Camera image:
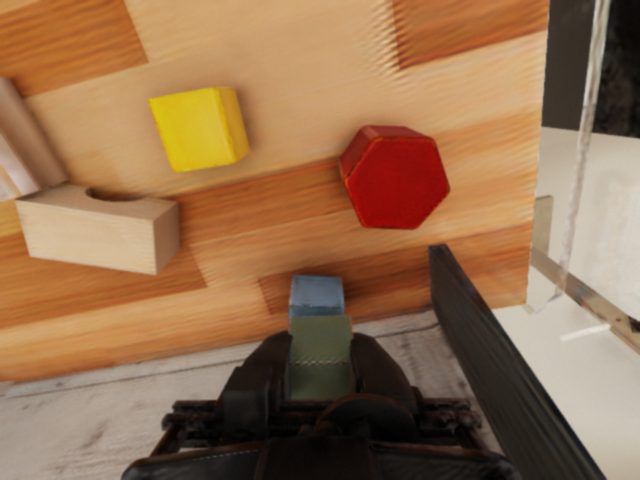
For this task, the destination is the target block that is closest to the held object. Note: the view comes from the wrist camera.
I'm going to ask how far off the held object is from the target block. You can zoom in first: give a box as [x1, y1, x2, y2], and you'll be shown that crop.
[270, 250, 420, 400]
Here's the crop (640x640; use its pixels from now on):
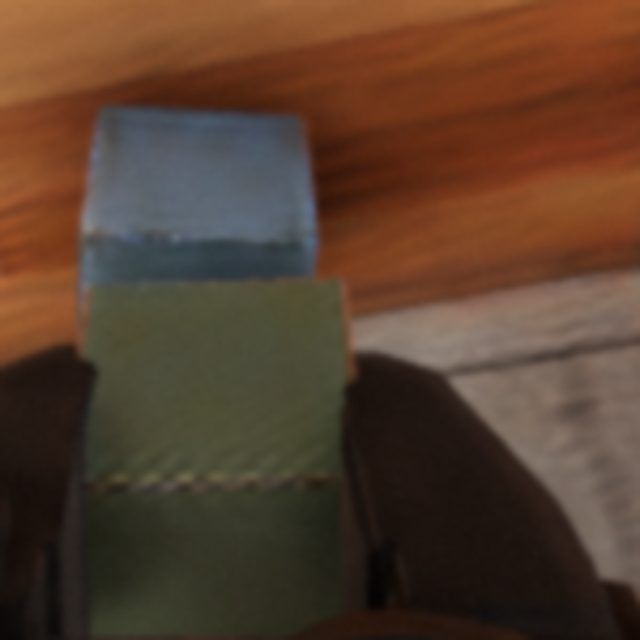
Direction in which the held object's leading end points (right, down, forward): [0.02, -0.43, 0.90]
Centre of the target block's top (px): [192, 331]
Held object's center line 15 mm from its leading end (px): [219, 475]
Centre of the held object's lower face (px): [220, 375]
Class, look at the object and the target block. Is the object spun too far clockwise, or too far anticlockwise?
anticlockwise
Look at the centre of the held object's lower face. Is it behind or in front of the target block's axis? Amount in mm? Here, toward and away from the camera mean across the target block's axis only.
2 mm in front
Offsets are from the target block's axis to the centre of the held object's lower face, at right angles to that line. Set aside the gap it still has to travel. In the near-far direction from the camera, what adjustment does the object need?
Move it farther from the camera.
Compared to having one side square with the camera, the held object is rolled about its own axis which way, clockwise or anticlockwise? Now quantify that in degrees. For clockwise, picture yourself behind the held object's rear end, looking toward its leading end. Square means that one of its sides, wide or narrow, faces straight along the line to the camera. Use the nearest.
4° anticlockwise
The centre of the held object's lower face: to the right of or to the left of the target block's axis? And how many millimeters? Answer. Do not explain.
4 mm right
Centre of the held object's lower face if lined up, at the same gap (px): [190, 388]
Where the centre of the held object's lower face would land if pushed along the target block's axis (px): [221, 318]
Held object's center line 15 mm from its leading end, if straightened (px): [220, 475]
